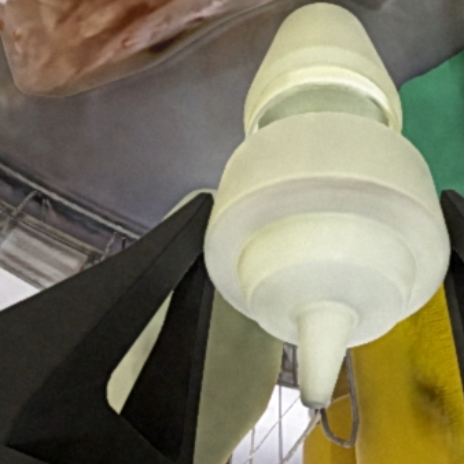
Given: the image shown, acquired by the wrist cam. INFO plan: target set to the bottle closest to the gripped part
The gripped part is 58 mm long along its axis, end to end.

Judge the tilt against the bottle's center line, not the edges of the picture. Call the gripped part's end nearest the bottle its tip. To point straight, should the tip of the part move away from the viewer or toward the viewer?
away

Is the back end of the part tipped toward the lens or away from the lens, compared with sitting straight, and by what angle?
Away from the lens, 7°

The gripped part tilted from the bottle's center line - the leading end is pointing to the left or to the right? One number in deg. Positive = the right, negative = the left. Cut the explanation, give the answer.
2

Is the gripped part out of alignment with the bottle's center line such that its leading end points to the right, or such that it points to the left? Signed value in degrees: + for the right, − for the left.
2
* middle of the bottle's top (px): (323, 156)
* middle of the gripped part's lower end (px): (327, 204)
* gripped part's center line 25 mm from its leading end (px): (326, 277)
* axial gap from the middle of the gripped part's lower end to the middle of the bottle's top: 27.2 mm
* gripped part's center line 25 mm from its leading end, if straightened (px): (329, 266)
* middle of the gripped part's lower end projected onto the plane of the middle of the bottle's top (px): (325, 157)
